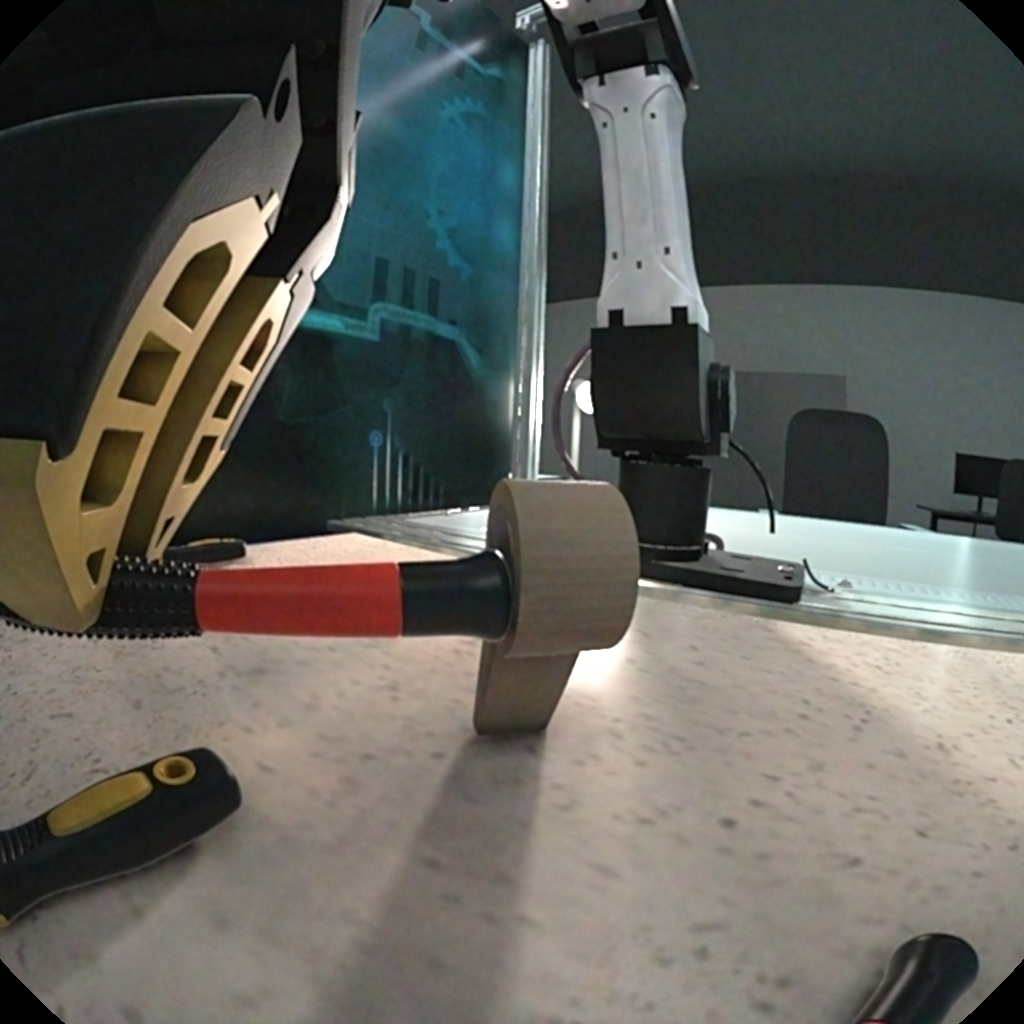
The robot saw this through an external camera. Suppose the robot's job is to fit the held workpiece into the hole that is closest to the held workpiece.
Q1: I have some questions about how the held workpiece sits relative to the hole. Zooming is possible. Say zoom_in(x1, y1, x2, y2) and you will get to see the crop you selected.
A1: zoom_in(160, 300, 620, 760)
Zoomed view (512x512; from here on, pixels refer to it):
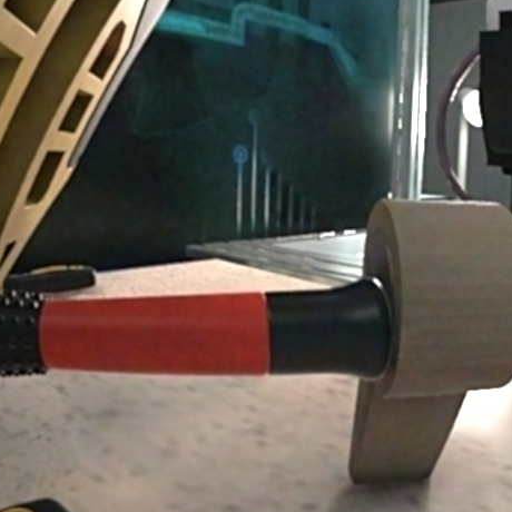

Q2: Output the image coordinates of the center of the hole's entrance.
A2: [378, 298]

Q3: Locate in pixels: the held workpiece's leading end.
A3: [379, 328]

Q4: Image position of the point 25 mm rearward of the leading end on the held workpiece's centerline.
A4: [209, 334]

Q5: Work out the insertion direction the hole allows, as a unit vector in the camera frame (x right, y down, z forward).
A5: [0.97, 0.02, 0.23]

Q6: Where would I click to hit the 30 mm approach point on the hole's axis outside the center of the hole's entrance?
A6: [187, 297]

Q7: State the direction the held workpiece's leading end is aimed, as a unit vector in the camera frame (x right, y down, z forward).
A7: [0.94, 0.00, 0.34]

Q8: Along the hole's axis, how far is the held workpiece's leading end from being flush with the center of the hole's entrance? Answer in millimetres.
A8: 0.8 mm

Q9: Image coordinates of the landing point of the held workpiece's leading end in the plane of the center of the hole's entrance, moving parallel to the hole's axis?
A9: [384, 328]

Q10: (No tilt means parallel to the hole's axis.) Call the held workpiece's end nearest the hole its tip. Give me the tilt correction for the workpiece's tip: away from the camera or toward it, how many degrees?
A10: Toward the camera, 7°

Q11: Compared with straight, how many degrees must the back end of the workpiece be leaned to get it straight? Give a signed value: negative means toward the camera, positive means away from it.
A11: +7°

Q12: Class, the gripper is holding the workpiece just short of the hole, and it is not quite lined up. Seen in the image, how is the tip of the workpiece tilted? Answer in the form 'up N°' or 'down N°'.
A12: up 2°

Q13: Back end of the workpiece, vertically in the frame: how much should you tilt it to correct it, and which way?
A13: 2°, up

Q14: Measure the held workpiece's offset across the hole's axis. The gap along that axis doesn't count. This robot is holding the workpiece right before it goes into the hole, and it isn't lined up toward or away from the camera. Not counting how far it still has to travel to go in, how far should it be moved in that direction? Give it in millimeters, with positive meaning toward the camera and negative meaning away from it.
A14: -4.4 mm

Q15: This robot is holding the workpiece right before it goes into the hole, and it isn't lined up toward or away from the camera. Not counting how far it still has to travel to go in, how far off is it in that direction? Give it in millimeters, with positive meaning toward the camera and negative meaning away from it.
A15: +4.4 mm

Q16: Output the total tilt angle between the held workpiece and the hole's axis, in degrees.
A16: 7
